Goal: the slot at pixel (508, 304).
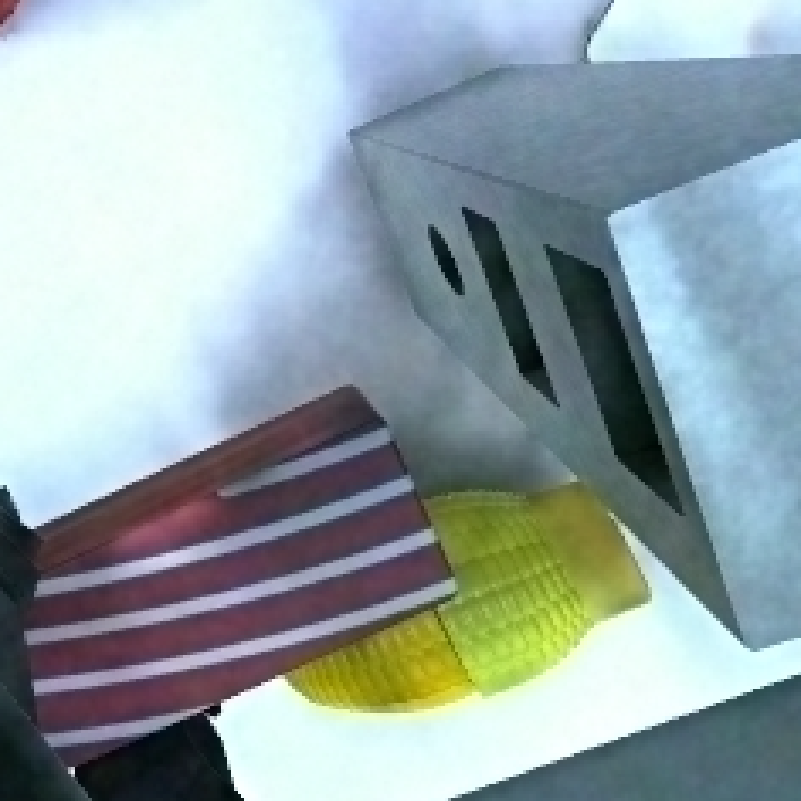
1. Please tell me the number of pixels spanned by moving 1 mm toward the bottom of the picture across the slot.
8.0
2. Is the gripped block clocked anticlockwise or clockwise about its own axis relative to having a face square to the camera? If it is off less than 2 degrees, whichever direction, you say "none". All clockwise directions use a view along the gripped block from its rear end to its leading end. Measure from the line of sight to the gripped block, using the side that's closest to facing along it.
clockwise
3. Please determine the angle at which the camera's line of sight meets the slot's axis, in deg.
76 degrees
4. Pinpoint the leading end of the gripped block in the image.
[408, 484]
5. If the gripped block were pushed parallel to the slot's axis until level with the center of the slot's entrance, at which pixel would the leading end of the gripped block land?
[582, 420]
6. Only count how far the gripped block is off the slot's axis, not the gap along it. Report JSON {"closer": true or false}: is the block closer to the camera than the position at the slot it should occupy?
{"closer": true}
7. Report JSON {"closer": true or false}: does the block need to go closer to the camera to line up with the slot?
{"closer": false}
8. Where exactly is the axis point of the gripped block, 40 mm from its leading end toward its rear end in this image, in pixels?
[105, 621]
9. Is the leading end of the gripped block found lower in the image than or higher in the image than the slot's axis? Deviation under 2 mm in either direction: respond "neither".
lower
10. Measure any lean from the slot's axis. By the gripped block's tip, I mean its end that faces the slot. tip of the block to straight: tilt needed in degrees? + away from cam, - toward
-3°
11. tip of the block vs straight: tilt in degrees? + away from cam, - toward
+3°
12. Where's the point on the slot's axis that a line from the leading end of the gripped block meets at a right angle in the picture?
[352, 364]
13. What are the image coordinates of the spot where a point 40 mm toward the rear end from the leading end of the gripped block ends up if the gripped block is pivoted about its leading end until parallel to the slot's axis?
[101, 596]
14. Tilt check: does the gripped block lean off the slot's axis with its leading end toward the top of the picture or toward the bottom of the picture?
up
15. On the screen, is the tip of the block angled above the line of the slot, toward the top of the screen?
Yes
